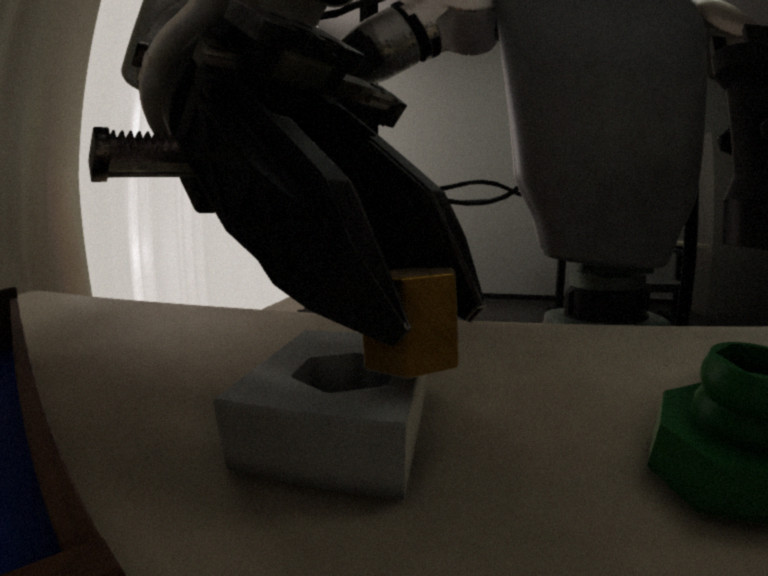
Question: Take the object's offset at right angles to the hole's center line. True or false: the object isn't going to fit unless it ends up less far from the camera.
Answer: False

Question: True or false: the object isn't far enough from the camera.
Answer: True

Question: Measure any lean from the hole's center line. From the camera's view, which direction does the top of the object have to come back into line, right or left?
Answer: Right

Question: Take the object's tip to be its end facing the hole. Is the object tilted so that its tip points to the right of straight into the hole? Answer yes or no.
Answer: yes

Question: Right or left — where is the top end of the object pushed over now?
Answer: It is pushed over to the left.

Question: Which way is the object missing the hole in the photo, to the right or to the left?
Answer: It's missing it to the right.

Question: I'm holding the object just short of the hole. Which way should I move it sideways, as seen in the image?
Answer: Left.

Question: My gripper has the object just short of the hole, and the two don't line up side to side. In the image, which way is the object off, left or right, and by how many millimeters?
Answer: Right, 16 mm

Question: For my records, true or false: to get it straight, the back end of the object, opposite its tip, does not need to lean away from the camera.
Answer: True
